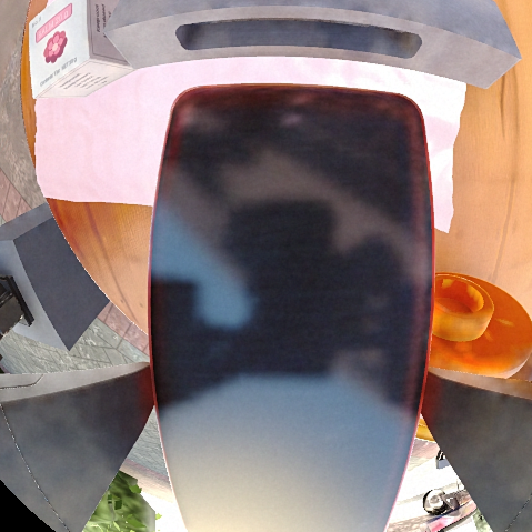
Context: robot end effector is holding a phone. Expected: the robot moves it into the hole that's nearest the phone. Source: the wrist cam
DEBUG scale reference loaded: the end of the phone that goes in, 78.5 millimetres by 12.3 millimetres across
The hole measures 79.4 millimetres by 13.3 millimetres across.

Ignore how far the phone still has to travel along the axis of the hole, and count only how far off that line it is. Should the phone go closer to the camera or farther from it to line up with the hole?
Closer
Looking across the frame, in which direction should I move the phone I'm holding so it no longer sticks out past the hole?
To the left.
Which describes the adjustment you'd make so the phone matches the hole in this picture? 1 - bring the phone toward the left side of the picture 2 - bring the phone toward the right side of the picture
1
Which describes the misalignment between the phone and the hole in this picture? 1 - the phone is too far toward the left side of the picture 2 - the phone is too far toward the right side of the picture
2
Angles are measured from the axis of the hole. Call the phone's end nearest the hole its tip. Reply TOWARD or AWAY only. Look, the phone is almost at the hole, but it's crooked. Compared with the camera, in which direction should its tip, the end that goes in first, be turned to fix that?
TOWARD
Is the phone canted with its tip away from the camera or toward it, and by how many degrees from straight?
Tip away from the camera, 3°
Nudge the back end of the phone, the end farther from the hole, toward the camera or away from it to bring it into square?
Away from it
